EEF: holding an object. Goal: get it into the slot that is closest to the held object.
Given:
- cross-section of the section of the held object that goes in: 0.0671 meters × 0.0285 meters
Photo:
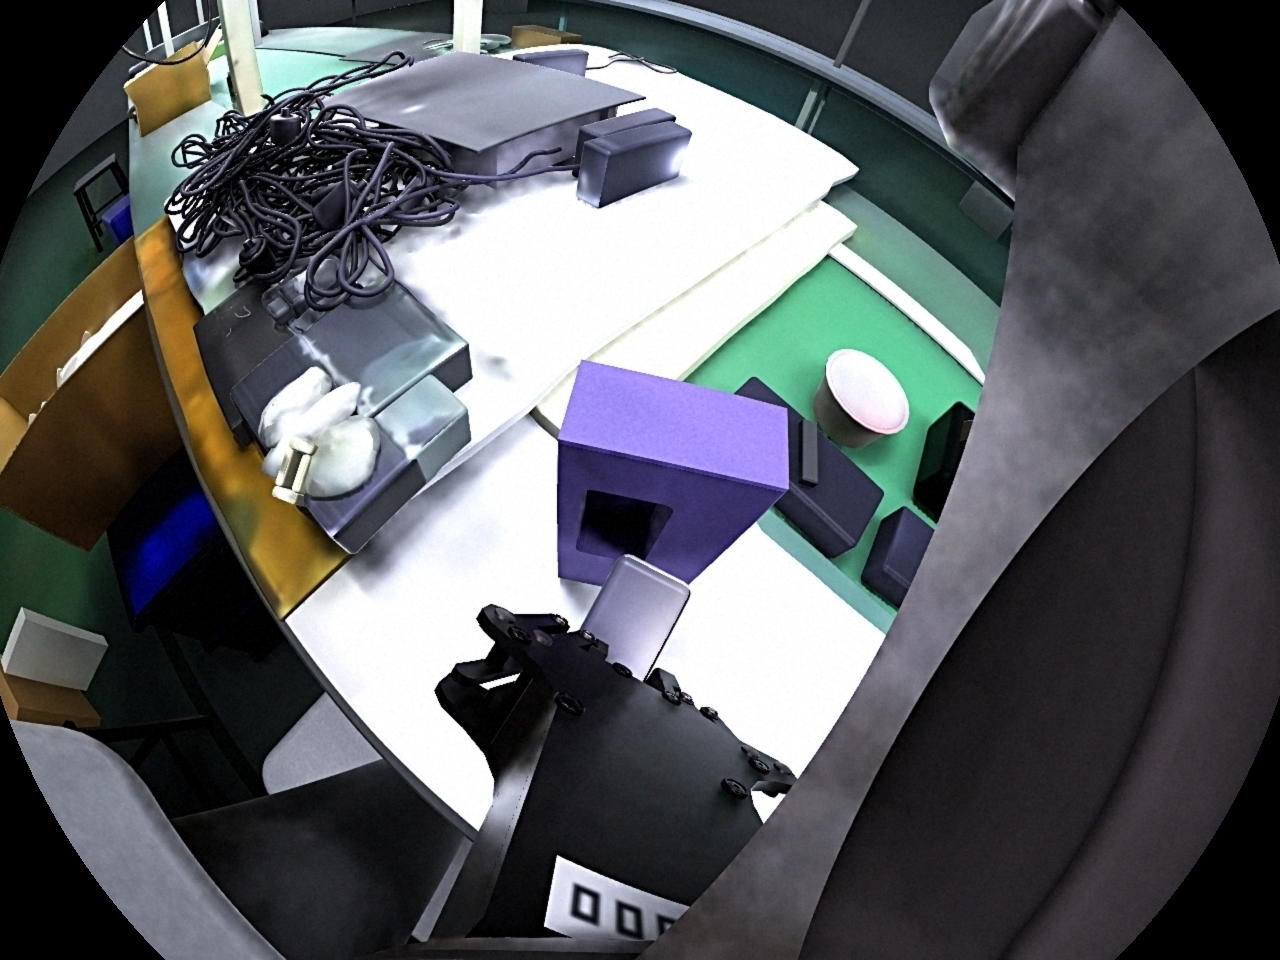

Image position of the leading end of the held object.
(651,570)
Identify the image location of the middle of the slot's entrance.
(617,532)
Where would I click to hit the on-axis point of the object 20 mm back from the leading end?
(628,614)
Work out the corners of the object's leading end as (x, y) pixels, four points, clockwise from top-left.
(625,550), (693,585), (670,584), (621,559)
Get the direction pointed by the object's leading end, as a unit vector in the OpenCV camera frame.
[0.46, -0.86, 0.22]
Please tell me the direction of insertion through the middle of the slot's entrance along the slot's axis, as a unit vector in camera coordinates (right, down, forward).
[0.15, -0.87, 0.46]
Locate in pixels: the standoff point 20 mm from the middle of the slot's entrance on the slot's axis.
(609,578)
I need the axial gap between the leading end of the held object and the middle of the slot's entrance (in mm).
13.5 mm
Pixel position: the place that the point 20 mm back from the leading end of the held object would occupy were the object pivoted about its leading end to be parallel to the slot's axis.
(644,618)
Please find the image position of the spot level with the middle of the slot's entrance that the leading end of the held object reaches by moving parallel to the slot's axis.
(656,540)
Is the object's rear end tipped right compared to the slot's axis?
No
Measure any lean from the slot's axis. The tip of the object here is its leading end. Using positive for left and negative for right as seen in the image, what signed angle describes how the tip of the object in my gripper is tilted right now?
-18°
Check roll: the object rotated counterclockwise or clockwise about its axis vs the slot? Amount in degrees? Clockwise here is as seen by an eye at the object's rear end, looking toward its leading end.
Counterclockwise, 1°
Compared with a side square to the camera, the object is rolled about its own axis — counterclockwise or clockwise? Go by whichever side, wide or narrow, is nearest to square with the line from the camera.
Clockwise
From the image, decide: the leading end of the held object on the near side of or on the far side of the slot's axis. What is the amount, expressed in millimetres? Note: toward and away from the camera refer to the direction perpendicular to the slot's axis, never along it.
Far side, 0.9 mm
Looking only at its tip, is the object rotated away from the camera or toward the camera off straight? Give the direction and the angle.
Toward the camera, 14°
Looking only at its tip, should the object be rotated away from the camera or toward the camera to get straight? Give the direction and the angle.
Away from the camera, 14°
